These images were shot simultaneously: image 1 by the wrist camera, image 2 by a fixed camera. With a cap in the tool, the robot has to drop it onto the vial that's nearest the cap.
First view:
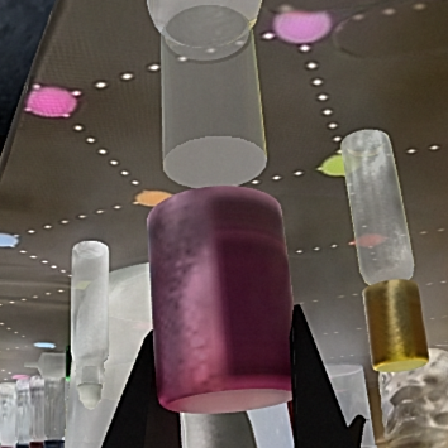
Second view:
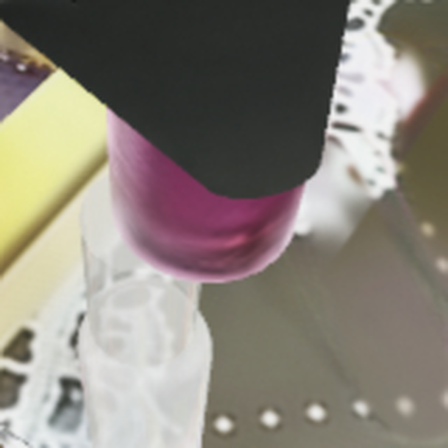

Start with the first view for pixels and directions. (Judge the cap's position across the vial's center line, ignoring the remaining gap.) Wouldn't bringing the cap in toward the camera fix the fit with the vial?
Yes

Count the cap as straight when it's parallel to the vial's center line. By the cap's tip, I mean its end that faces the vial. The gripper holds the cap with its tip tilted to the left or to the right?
The tip is tilted to the left.

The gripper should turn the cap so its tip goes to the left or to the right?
So the tip goes to the right.

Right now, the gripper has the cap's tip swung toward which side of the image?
Left
